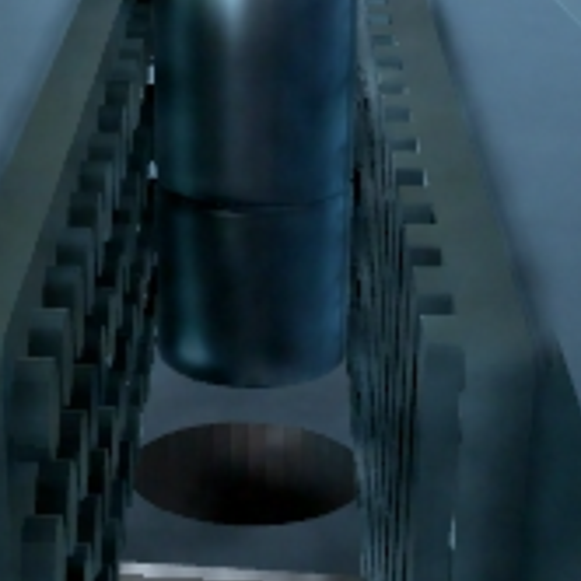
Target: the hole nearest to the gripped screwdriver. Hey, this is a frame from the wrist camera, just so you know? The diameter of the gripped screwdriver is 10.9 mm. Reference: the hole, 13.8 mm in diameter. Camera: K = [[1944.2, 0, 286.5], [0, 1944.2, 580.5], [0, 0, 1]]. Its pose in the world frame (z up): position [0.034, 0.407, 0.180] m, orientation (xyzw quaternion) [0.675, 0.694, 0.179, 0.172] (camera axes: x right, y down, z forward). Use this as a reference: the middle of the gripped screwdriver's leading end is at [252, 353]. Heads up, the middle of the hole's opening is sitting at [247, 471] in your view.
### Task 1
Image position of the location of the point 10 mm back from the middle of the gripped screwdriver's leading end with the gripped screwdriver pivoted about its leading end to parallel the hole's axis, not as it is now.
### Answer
[255, 184]
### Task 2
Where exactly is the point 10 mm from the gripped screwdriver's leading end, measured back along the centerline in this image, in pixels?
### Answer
[253, 184]
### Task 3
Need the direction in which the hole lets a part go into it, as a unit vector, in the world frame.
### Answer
[1.00, 0.00, 0.00]
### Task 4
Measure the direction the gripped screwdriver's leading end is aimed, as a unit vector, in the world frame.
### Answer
[1.00, 0.01, 0.00]
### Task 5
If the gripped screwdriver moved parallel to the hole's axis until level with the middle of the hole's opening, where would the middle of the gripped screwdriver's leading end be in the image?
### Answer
[250, 447]
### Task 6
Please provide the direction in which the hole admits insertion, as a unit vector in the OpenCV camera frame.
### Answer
[-0.03, 0.88, 0.48]
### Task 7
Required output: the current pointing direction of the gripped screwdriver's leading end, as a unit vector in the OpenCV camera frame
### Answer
[-0.02, 0.87, 0.49]
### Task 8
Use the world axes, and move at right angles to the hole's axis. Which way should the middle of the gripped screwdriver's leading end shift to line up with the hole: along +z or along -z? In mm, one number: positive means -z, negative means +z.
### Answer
-3.2
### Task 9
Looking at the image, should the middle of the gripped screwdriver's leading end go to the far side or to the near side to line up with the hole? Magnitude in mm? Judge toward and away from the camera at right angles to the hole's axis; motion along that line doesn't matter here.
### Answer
3.2 mm to the near side
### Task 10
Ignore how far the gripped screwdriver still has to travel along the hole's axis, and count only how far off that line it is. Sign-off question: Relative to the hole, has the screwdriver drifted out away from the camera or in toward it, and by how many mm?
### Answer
Out away from the camera, 3.2 mm
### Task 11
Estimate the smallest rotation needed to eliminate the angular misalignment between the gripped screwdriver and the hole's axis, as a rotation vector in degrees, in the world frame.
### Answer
[0, 0, -1]
